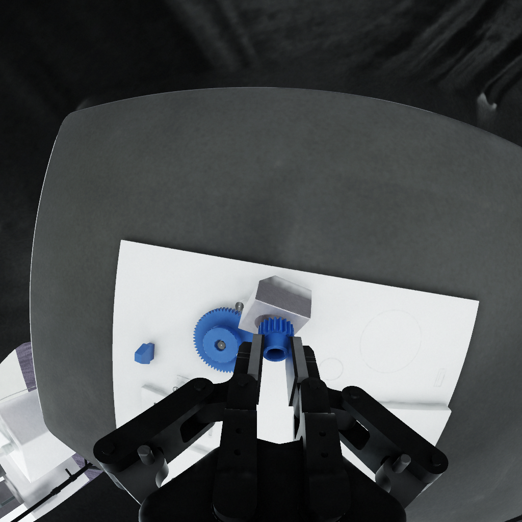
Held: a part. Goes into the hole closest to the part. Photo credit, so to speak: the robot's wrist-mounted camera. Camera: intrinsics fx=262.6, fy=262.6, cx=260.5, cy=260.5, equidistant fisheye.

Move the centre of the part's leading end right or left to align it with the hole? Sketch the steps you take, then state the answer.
Leading end at (276, 329), hole at (272, 324)
Gap along the axis ≈ 4.1 mm
Pushed straight in, it lands at (276, 323)
Its miss has a component of 4.5 px right
Scale that way ≈ 1.55 px/mm
Offset = 4.5 / 1.55 = 2.9 mm
=> left

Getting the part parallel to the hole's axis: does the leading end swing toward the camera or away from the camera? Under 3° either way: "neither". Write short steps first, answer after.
Leading end at (276, 329)
20 mm back along its center line: (275, 353)
If it were straight, that would be at (271, 356)
The difference has a component of 2.8 px toward the camera
At about 0.76 px/mm, that's 2.8 / 0.76 = 3.7 mm
Its tail end leans asin(3.7 / 20) = 11° that way, so its leading end points away from the camera
=> toward

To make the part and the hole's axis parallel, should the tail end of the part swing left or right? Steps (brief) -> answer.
Leading end at (276, 329)
20 mm back along its center line: (275, 353)
If it were straight, that would be at (271, 356)
The difference has a component of 3.6 px right
At about 1.71 px/mm, that's 3.6 / 1.71 = 2.1 mm
Its tail end leans asin(2.1 / 20) = 6° that way, so its leading end points left
=> left

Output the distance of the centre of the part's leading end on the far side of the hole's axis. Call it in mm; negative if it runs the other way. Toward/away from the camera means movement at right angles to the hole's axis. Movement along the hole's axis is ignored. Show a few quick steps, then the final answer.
Leading end at (276, 329), hole at (272, 324)
Gap along the axis ≈ 4.1 mm
Pushed straight in, it lands at (276, 323)
Its miss has a component of 1.9 px toward the camera
Scale that way ≈ 0.85 px/mm
Offset = 1.9 / 0.85 = 2.2 mm
=> -2.2

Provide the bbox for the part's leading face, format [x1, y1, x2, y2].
[258, 316, 293, 340]

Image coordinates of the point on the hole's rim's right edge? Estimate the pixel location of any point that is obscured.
(290, 327)

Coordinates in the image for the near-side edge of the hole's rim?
(273, 314)

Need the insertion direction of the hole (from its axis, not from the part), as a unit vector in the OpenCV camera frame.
[0.17, -0.67, 0.73]

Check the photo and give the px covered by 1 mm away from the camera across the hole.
0.8
